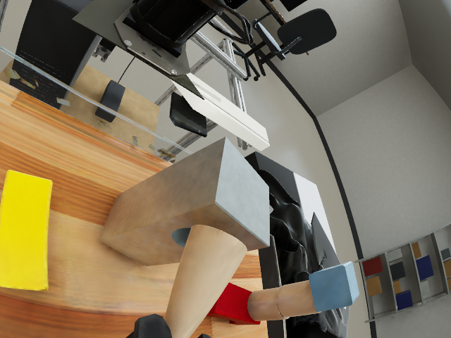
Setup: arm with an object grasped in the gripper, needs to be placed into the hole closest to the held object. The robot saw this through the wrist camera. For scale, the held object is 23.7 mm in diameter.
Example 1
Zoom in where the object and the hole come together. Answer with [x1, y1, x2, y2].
[70, 88, 320, 338]
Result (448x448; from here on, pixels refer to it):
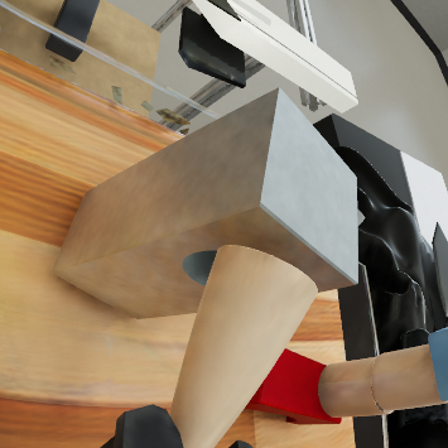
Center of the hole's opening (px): (231,275)
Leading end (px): (266,273)
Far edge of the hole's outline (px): (229,293)
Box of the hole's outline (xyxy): [182, 250, 281, 295]
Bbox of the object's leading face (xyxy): [218, 244, 317, 297]
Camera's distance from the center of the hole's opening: 11.5 cm
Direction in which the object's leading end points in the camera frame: [0.37, -0.73, 0.57]
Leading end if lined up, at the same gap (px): (226,303)
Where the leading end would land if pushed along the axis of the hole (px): (271,240)

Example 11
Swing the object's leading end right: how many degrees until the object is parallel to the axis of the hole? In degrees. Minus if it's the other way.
-15

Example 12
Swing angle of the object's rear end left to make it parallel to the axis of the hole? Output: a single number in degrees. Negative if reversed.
-15

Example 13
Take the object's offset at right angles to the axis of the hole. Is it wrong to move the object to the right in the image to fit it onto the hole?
Yes

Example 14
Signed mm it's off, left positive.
-8.5 mm

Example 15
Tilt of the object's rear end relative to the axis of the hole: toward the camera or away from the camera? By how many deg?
Away, 8 degrees

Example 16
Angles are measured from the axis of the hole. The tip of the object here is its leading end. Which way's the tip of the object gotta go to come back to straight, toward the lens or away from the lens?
Away

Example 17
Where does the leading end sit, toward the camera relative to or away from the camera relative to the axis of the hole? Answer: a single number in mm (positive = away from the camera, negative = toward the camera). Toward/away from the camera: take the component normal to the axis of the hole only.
-22.9
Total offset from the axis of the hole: 24.4 mm
